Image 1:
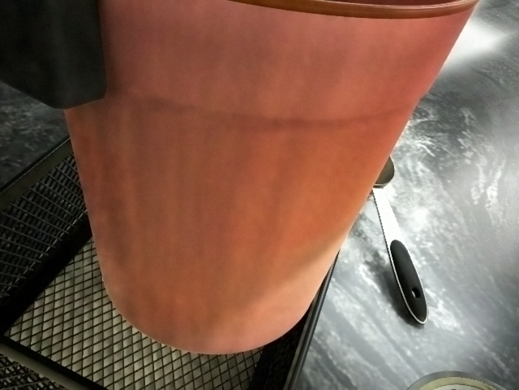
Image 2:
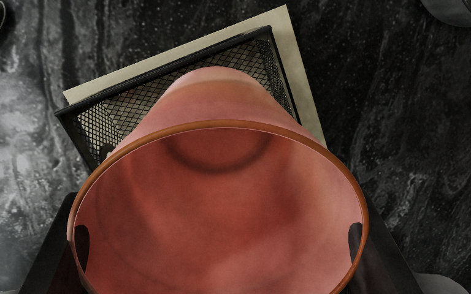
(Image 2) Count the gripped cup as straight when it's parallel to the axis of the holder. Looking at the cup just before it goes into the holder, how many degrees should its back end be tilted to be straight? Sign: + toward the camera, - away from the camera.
+9°

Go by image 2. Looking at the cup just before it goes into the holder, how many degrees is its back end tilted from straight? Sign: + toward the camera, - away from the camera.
-9°

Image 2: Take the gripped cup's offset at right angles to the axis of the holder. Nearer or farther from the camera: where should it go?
farther

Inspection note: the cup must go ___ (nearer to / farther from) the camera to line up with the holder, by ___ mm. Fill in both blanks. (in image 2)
Farther from, 20.3 mm

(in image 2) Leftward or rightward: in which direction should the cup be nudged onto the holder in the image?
Leftward

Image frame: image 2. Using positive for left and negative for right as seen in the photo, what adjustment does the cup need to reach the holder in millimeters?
+8.2 mm
